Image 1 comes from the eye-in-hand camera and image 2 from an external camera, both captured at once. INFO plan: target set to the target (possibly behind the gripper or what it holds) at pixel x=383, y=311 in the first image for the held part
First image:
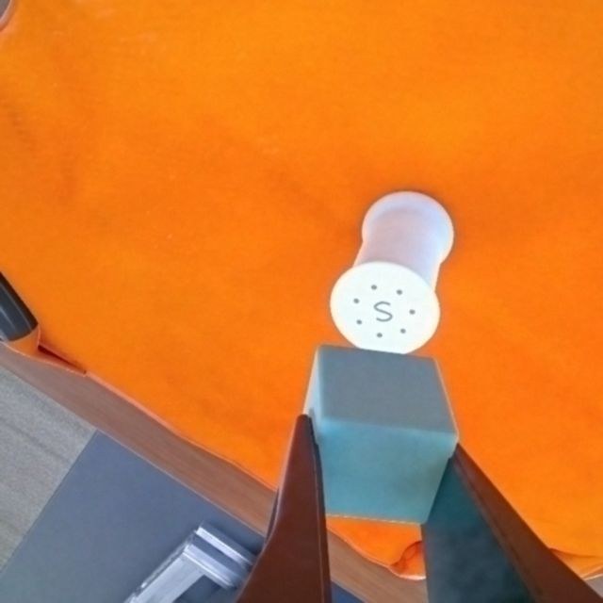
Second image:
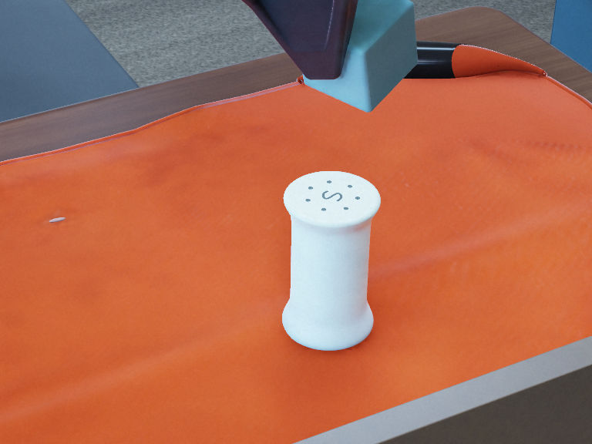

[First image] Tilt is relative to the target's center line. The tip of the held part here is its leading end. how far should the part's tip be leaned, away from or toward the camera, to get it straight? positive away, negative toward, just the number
-3°
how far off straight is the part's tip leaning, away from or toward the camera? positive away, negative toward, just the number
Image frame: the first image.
+3°
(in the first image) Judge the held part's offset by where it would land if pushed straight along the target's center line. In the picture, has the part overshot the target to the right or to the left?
It has overshot to the right.
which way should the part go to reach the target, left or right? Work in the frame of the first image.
left
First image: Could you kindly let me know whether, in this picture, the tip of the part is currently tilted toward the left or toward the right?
The tip is tilted toward the left.
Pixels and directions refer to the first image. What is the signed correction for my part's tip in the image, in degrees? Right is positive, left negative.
15°
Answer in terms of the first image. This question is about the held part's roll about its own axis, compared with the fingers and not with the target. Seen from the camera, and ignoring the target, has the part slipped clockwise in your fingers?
Yes
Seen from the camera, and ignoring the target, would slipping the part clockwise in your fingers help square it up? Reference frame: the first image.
No
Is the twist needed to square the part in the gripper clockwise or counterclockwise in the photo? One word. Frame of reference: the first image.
counterclockwise
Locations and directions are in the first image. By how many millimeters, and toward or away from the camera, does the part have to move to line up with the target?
10 mm away from the camera.
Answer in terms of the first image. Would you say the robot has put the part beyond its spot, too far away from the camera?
No
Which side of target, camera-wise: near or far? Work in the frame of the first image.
Near.
